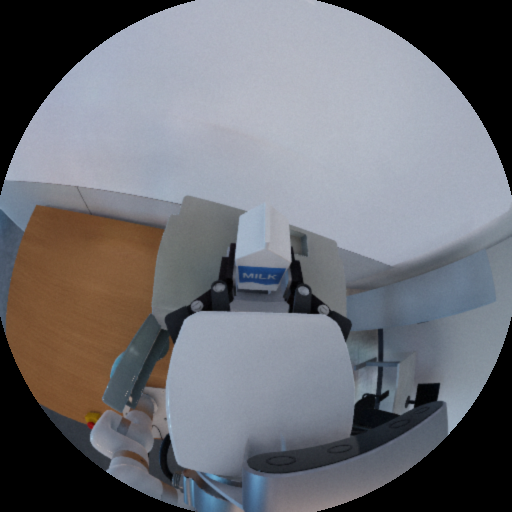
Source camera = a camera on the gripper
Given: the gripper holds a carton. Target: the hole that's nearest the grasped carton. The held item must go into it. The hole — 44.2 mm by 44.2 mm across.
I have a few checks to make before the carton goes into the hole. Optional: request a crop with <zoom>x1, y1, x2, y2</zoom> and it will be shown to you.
<zoom>190, 160, 320, 290</zoom>
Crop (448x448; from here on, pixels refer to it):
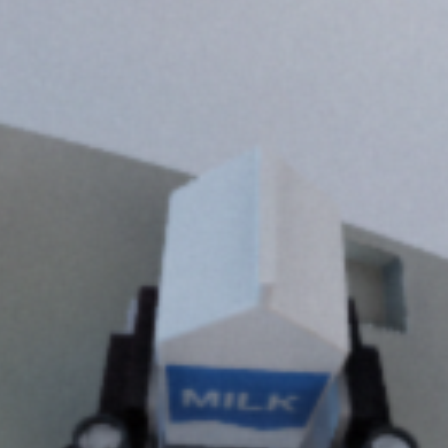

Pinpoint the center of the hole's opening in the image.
(215, 398)

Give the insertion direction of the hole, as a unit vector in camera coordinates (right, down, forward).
[-0.05, 0.53, 0.85]

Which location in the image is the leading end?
(234, 387)

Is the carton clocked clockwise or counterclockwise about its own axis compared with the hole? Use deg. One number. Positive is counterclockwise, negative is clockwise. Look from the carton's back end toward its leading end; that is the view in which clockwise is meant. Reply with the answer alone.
1

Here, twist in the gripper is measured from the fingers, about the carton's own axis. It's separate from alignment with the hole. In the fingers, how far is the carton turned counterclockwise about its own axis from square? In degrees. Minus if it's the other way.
-1

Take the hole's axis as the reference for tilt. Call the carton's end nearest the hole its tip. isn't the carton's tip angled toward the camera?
no

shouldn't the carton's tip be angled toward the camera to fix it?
yes

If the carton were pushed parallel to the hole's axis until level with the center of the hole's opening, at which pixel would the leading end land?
(232, 401)

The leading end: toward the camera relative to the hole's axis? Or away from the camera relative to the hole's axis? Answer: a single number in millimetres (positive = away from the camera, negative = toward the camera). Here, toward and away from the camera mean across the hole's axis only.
0

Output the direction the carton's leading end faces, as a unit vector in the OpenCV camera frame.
[-0.05, 0.46, 0.88]

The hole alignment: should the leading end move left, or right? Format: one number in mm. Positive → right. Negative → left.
-6

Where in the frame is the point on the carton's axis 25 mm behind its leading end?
(240, 355)
